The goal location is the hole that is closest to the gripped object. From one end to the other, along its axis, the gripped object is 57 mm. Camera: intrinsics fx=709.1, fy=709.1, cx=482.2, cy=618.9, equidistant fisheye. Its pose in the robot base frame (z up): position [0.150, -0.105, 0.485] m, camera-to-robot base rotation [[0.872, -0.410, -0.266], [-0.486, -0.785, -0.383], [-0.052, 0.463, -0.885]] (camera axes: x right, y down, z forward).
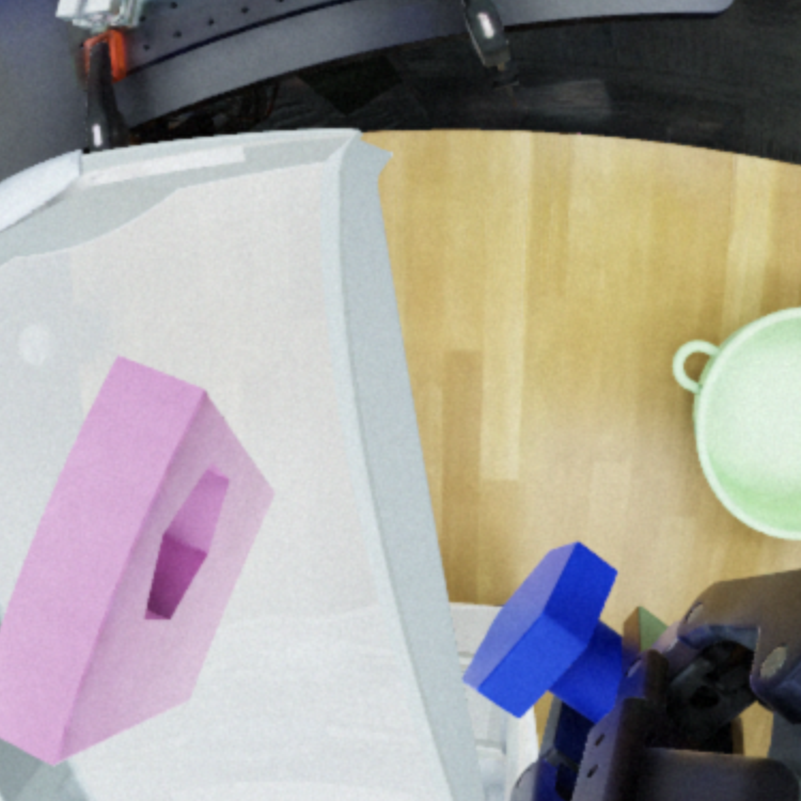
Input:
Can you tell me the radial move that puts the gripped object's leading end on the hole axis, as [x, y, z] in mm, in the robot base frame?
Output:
[-18.9, -13.9, -7.0]
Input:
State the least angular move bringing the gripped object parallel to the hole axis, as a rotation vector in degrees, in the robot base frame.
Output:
[4, 3, 11]
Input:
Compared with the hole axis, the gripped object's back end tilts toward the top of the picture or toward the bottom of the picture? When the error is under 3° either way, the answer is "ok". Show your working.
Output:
Leading end at (516, 613)
30 mm back along its center line: (607, 679)
If it were straight, that would be at (619, 658)
The difference has a component of 23.6 px toward the bottom of the picture
At about 3.82 px/mm, that's 23.6 / 3.82 = 6.2 mm
Its back end leans asin(6.2 / 30) = 12° that way, so its leading end points toward the top of the picture
=> Down
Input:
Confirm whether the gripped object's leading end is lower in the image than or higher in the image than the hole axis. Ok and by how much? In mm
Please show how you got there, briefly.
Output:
Leading end at (516, 613), hole at (188, 545)
Gap along the axis ≈ 87.5 mm
Pushed straight in, it lands at (198, 476)
Its miss has a component of 66.9 px toward the top of the picture
Scale that way ≈ 3.83 px/mm
Offset = 66.9 / 3.83 = 17.5 mm
=> 17.5 mm higher
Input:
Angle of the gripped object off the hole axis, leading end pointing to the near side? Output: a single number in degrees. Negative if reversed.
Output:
0
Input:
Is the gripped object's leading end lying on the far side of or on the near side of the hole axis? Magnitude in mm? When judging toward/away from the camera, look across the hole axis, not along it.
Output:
Unclear from this view: somewhere between 23.0 mm to the near side and 13.0 mm to the near side. A closer look or another angle would help.
